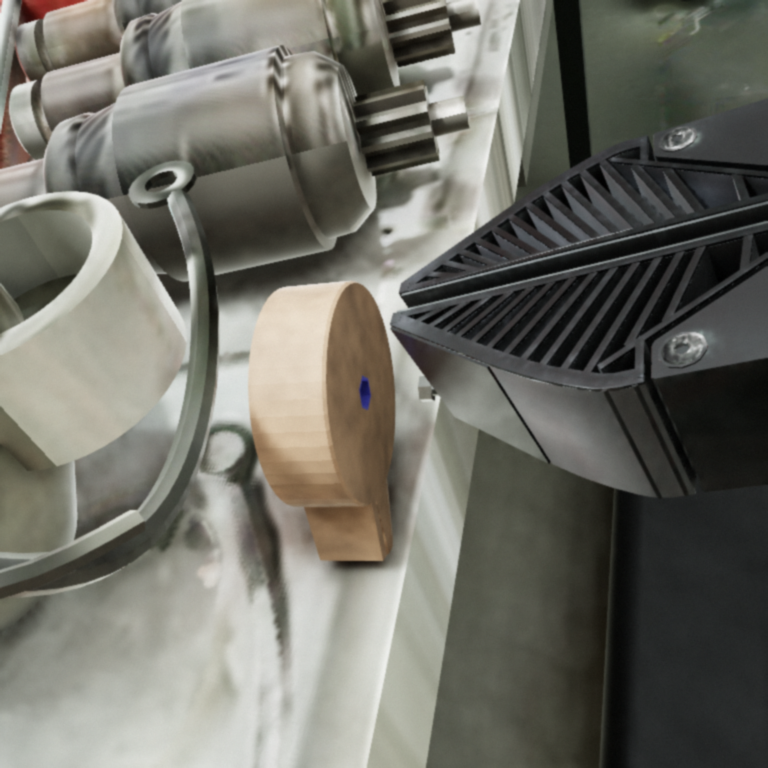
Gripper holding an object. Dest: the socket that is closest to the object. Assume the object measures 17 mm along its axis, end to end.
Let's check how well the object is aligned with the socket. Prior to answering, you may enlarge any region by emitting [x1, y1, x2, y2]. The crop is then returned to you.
[340, 350, 440, 450]
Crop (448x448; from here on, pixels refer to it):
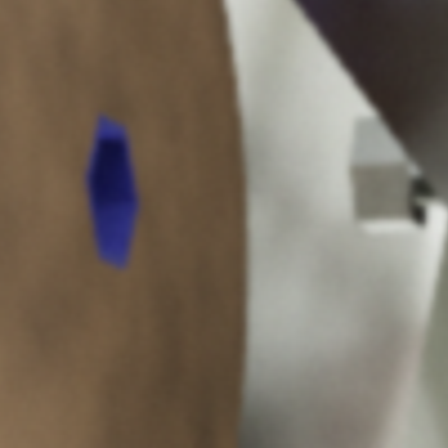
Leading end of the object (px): [362, 174]
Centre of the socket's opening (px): [112, 192]
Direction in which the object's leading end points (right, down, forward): [-0.96, 0.04, 0.27]
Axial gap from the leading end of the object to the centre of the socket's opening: 0.0111 m
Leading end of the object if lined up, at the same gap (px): [362, 179]
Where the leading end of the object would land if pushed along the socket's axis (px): [113, 188]

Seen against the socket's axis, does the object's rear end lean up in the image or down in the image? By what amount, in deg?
Down, 1 deg
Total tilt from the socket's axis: 1 deg
